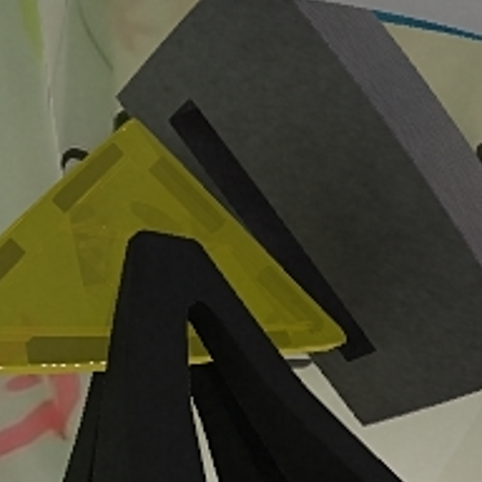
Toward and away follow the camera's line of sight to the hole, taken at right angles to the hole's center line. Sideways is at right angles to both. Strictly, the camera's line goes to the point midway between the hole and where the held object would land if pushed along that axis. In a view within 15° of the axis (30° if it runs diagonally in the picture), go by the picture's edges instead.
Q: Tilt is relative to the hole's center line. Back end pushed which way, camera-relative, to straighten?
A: Away from the camera.
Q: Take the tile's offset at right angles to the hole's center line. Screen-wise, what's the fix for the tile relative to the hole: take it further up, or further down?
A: Take it further down on the screen.
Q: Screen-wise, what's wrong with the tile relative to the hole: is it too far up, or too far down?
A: It's too far up on the screen.
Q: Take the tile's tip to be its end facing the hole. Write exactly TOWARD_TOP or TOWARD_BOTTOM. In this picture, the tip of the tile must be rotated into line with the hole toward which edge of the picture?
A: TOWARD_BOTTOM
